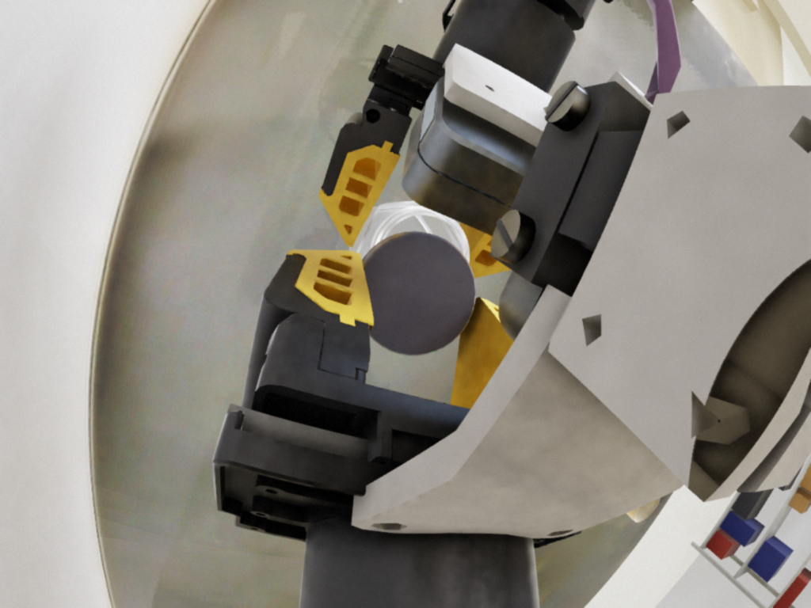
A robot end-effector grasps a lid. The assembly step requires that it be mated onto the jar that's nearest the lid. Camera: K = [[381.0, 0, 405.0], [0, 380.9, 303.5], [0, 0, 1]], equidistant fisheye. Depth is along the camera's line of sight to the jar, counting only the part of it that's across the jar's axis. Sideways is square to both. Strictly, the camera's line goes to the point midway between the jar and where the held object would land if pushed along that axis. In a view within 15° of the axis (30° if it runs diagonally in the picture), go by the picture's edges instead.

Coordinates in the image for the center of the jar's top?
(423, 257)

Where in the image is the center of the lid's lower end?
(413, 292)

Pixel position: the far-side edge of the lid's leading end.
(461, 320)

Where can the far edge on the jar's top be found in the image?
(463, 281)

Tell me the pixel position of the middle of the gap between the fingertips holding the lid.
(417, 283)

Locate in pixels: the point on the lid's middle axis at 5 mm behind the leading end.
(416, 294)

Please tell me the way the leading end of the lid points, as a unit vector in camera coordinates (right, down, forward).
[-0.23, -0.17, 0.96]

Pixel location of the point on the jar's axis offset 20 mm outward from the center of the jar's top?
(436, 262)

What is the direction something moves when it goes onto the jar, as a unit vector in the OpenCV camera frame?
[-0.21, -0.22, 0.95]

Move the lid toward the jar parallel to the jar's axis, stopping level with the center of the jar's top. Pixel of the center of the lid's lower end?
(407, 288)
